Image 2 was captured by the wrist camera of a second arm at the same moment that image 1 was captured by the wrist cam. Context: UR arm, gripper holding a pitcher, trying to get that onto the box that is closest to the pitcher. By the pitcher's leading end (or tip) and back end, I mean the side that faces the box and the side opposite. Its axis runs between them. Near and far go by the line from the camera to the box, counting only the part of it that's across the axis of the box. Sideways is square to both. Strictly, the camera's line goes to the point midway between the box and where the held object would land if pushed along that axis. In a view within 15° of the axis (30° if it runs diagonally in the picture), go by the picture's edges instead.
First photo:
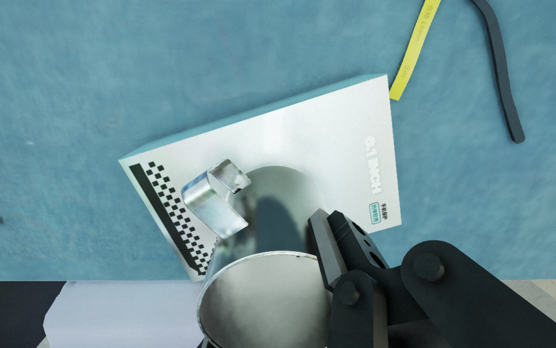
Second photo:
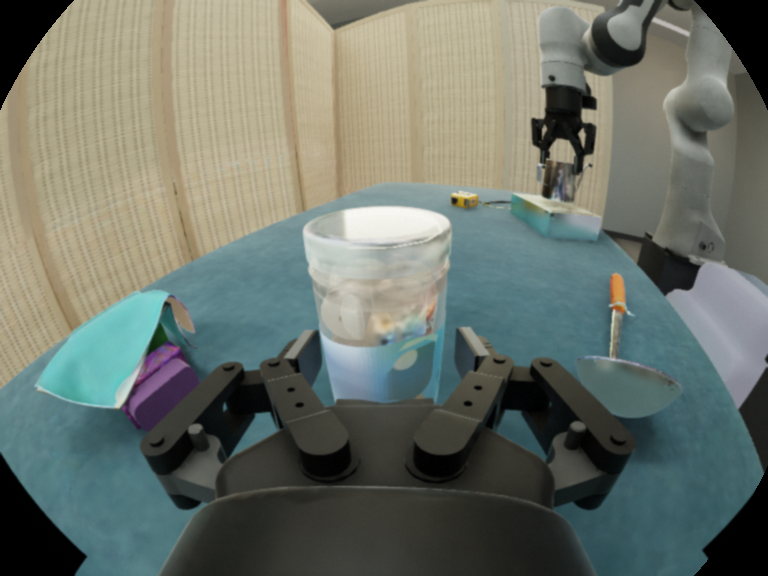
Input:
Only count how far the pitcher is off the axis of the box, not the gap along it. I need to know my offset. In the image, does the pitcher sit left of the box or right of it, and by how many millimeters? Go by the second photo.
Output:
Right of it, 6.7 mm
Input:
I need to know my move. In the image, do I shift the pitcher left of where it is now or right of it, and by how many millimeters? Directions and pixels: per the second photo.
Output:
Left of it, 6.7 mm
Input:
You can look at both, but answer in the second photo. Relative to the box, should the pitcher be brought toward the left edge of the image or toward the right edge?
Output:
It should be brought toward the left edge.
